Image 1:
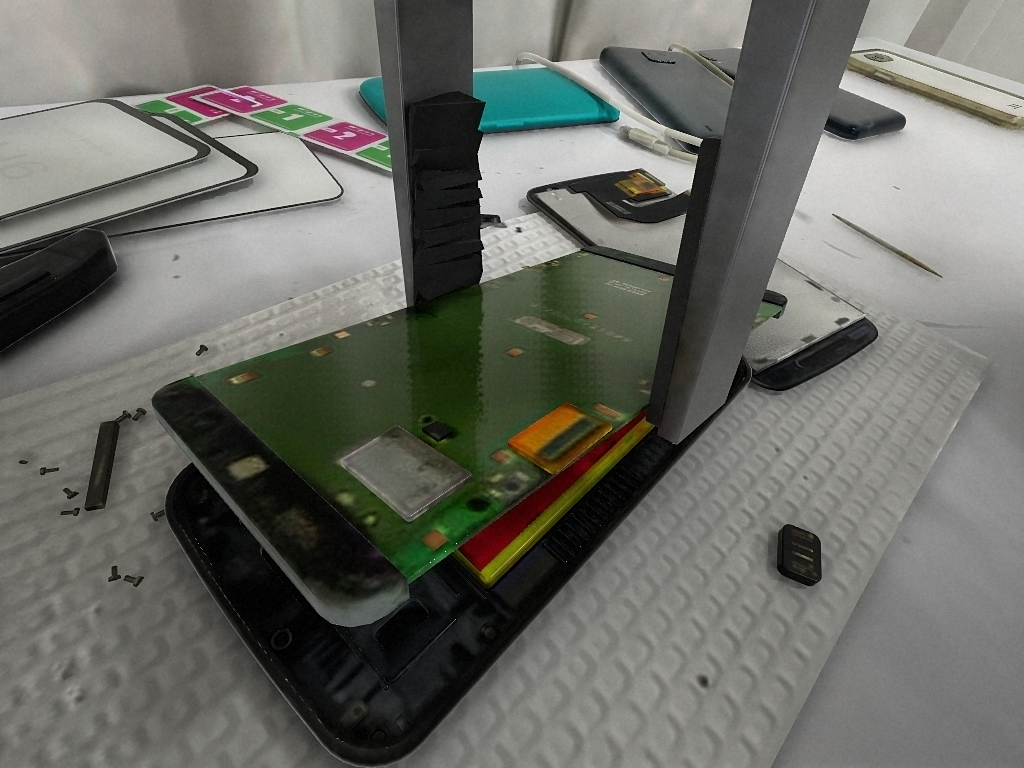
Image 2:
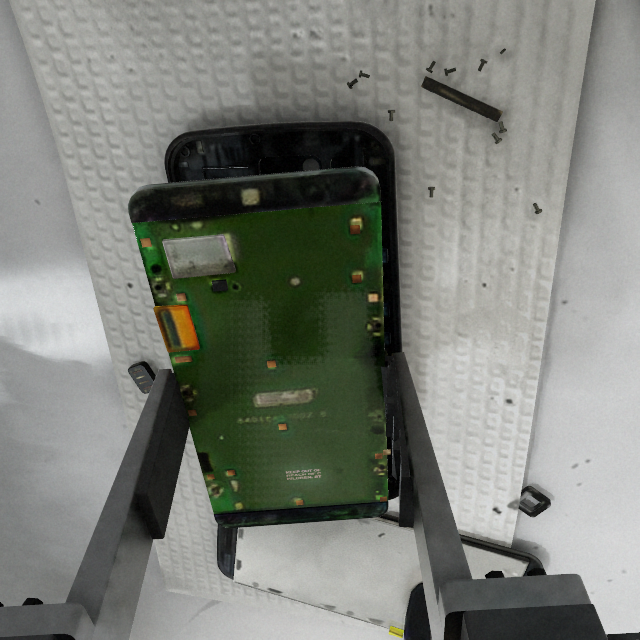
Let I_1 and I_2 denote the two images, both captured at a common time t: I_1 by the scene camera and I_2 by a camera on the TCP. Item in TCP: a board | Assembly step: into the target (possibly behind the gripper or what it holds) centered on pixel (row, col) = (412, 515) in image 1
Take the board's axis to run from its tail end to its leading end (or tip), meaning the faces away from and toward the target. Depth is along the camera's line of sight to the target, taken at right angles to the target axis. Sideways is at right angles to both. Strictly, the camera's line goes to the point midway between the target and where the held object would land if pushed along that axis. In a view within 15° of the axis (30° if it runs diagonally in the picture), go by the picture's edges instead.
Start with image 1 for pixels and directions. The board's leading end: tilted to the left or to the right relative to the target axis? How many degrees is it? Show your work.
Leading end at (534, 350)
10 mm back along its center line: (536, 308)
If it were straight, that would be at (542, 314)
The difference has a component of 6.6 px to the left
At about 4.78 px/mm, that's 6.6 / 4.78 = 1.4 mm
Its tail end leans asin(1.4 / 10) = 8° that way, so its leading end points to the right
=> right, 8°
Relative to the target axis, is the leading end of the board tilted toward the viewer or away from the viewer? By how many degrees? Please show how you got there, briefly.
Leading end at (534, 350)
10 mm back along its center line: (536, 308)
If it were straight, that would be at (542, 314)
The difference has a component of 6.9 px away from the viewer
At about 2.91 px/mm, that's 6.9 / 2.91 = 2.4 mm
Its tail end leans asin(2.4 / 10) = 14° that way, so its leading end points toward the viewer
=> toward, 14°
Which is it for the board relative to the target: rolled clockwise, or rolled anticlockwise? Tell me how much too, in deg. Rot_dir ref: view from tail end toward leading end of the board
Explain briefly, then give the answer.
Across its leading end, its midline runs from (440, 309) to (662, 407)
Matched to the target, that would run from (437, 310) to (665, 405)
So it's rolled about 2° clockwise
=> clockwise, 2°
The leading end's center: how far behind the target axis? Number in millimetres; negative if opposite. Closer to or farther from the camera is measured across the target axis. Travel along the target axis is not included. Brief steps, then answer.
Image 1: leading end at (534, 350), target at (515, 412)
Image 2: leading end at (282, 378), target at (296, 340)
Let g be the gap along the axis, d the offset away from image 1's camera, and s the offset to the right in image 1
s ≈ 1.4 mm
In image 1 it looks 14.3 mm out along the axis: 0.67 g + 0.75 d - 0.01 s = 14.3
In image 2 it looks 1.6 mm across the axis (right is positive): 0.9 d - 0.44 s = 1.6
Solving: g = 18.6 mm, d = 2.5 mm
=> 2.5
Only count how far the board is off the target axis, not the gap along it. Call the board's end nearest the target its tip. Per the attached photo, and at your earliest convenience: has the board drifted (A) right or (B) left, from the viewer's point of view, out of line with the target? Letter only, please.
A
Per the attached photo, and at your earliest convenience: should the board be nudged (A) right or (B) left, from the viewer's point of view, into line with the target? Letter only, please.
B
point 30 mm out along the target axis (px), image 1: (534, 315)
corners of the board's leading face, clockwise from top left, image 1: (148, 410), (594, 255), (790, 310), (345, 648)
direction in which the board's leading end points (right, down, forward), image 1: [-0.03, 0.86, 0.51]
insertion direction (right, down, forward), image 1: [-0.13, 0.69, 0.71]
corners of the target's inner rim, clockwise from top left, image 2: (160, 135), (388, 122), (404, 503), (235, 486)
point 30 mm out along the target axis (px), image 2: (269, 391)
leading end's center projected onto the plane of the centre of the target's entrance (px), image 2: (298, 347)
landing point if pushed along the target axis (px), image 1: (522, 406)
